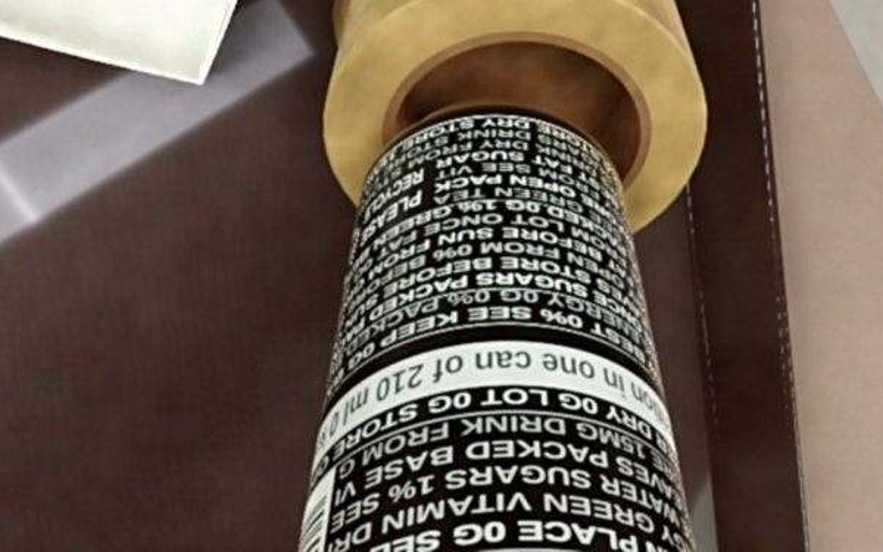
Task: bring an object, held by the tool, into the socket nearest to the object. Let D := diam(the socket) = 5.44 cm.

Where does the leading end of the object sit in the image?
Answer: [492, 178]

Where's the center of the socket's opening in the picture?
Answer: [518, 142]

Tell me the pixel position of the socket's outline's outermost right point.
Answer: [640, 139]

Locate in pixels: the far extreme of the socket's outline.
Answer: [519, 228]

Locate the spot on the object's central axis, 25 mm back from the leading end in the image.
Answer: [494, 267]

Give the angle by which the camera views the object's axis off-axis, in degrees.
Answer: 41

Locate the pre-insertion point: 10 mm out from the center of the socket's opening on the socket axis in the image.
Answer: [519, 174]

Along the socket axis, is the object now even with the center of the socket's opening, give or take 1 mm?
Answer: no

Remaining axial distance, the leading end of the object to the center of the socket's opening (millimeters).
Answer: 10 mm

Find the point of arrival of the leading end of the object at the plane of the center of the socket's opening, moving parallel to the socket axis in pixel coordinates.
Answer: [492, 146]

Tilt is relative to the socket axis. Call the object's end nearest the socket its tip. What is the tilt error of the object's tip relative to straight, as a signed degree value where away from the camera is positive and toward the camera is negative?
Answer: +2°

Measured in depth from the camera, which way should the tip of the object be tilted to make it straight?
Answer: Toward the camera

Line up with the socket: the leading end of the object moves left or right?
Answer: right

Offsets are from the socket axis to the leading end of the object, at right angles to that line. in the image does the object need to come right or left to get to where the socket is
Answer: right

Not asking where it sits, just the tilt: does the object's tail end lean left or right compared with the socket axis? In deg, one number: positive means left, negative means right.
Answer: -1

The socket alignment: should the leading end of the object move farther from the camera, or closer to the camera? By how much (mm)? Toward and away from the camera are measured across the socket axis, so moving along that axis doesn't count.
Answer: 1 mm closer

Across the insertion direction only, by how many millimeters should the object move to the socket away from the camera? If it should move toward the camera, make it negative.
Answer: -1 mm
